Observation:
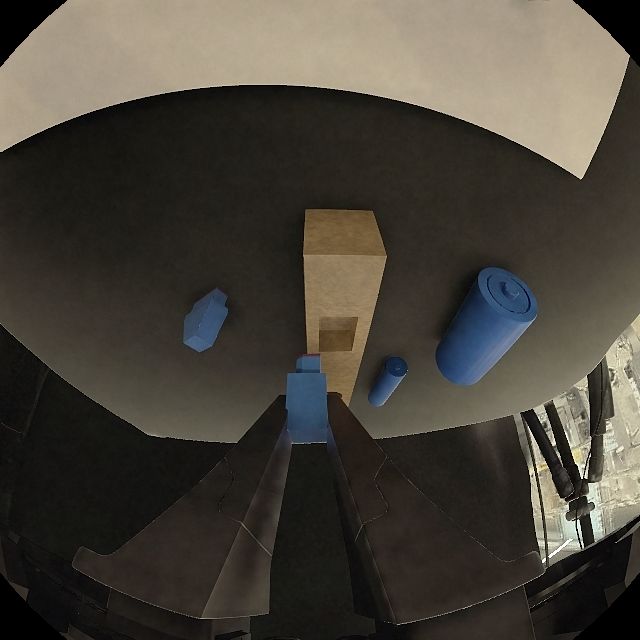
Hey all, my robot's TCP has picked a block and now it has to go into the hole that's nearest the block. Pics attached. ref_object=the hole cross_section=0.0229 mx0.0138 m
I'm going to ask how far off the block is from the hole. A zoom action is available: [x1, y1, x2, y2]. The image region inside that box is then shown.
[210, 250, 420, 460]
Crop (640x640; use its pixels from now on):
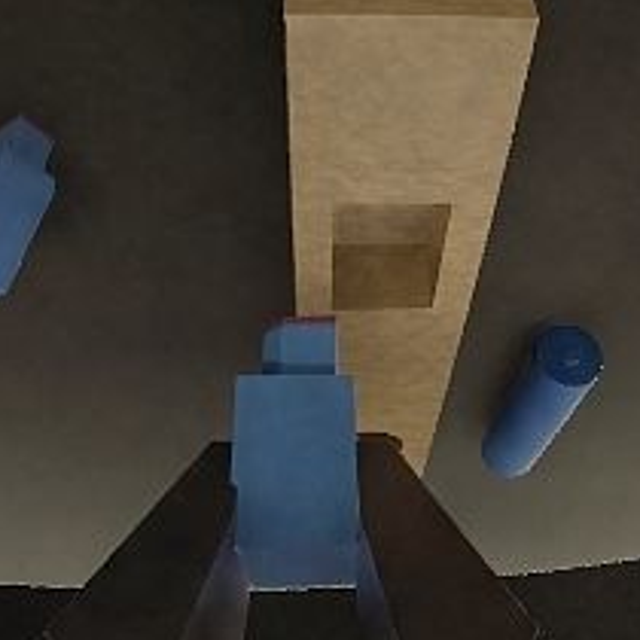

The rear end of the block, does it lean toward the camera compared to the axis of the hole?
no

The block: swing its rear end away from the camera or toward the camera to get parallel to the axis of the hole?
toward

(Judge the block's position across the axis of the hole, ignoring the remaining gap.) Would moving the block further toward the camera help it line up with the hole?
Yes

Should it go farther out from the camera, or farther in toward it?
Farther in toward the camera, 3 mm.

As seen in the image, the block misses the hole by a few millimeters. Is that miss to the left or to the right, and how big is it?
To the left, 10 mm

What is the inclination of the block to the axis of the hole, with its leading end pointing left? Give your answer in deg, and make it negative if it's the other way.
-0.6

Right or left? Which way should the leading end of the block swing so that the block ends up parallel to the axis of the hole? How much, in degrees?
0.6 degrees left

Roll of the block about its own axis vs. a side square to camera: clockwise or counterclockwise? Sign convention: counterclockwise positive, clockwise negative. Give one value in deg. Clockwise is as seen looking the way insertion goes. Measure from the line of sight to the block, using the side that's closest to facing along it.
4.2

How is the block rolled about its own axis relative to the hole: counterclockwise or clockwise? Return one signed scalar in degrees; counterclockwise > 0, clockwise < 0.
2.9

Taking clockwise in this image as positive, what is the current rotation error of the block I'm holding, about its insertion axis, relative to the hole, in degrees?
-2.9°
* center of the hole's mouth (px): (386, 260)
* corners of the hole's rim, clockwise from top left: (332, 203), (453, 202), (432, 309), (330, 309)
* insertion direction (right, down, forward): [-0.01, -0.78, 0.62]
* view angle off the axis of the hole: 54.9 degrees
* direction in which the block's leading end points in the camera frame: [-0.01, -0.81, 0.58]
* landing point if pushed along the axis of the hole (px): (304, 274)
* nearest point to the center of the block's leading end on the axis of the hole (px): (391, 336)
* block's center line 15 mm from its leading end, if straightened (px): (303, 465)
